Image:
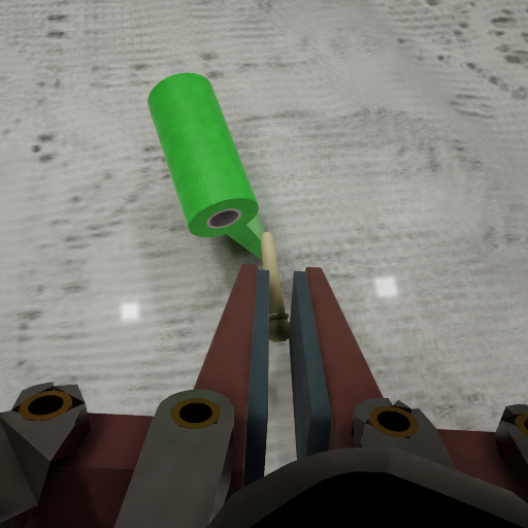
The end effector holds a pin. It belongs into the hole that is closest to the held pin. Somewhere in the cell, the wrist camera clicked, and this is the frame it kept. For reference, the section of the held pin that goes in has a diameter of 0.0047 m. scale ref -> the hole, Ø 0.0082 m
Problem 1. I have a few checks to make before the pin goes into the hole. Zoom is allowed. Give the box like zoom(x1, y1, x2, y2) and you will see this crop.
zoom(180, 140, 390, 350)
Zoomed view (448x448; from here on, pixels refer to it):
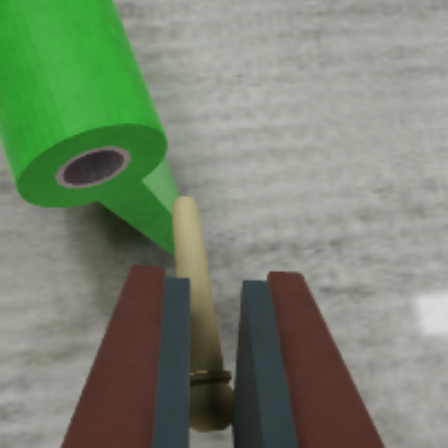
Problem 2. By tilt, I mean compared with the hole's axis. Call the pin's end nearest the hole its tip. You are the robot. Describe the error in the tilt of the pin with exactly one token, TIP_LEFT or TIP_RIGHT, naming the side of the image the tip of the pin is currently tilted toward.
TIP_RIGHT
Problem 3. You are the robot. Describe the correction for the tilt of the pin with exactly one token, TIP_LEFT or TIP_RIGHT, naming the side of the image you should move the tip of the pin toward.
TIP_LEFT
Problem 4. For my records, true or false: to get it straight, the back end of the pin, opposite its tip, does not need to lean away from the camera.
True
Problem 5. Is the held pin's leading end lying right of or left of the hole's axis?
Right
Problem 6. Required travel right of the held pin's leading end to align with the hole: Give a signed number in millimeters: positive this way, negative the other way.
-9.4
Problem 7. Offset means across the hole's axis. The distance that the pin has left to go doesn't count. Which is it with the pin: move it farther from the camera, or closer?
Move it closer to the camera, 4.5 mm.
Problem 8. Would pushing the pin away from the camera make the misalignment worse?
Yes
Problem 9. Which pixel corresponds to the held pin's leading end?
(183, 199)
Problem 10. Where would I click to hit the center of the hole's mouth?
(93, 168)
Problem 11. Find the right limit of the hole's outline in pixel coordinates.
(123, 156)
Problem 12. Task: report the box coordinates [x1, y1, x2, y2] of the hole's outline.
[62, 150, 123, 184]
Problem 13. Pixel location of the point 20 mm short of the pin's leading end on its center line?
(202, 351)
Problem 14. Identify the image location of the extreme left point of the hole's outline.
(63, 179)
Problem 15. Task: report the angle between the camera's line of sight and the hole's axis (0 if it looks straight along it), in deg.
64
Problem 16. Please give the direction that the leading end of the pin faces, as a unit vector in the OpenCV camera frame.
[-0.12, -0.97, 0.23]
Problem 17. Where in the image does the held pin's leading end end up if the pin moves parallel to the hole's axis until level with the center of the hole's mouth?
(167, 156)
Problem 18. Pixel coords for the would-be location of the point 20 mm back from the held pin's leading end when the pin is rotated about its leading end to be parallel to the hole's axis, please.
(237, 338)
